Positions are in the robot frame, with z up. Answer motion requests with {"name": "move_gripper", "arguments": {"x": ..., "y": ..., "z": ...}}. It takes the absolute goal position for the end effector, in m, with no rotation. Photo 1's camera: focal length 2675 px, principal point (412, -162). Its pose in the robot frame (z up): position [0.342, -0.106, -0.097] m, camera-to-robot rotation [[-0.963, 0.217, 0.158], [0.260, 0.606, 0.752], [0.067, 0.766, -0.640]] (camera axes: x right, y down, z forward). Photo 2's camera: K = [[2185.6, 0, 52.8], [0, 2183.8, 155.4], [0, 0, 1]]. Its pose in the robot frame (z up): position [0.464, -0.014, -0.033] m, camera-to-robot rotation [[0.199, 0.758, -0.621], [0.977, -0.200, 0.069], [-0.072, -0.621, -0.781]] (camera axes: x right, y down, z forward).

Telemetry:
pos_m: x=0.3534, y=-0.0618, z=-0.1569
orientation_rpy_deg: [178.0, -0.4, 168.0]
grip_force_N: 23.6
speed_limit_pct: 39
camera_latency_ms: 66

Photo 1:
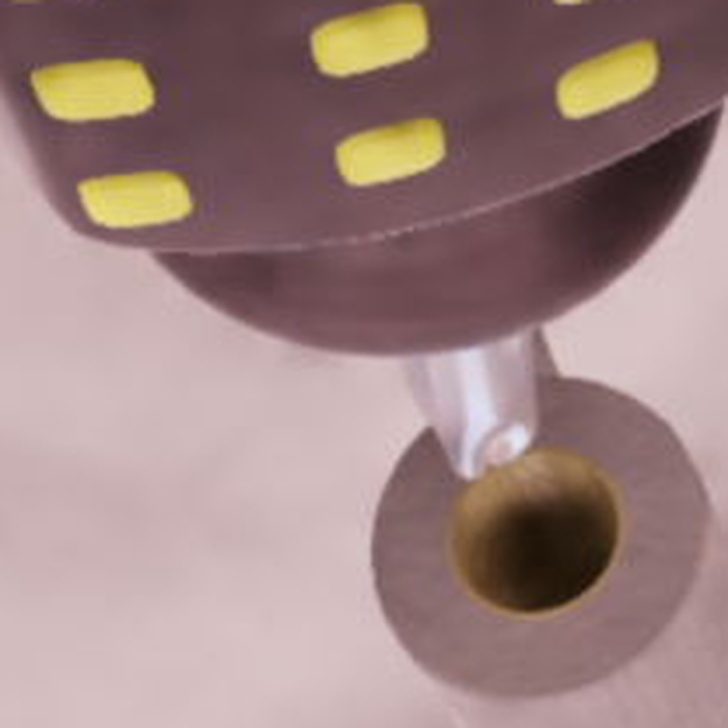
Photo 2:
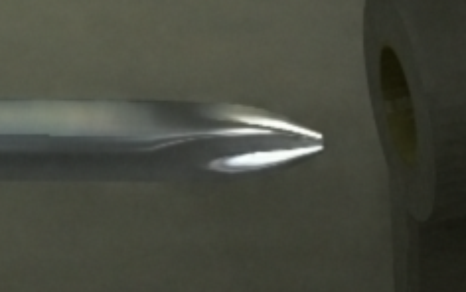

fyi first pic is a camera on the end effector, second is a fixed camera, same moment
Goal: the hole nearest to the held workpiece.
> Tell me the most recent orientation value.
[178.0, -0.4, 168.0]
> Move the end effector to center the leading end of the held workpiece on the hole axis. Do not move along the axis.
{"name": "move_gripper", "arguments": {"x": 0.3524, "y": -0.0618, "z": -0.1555}}
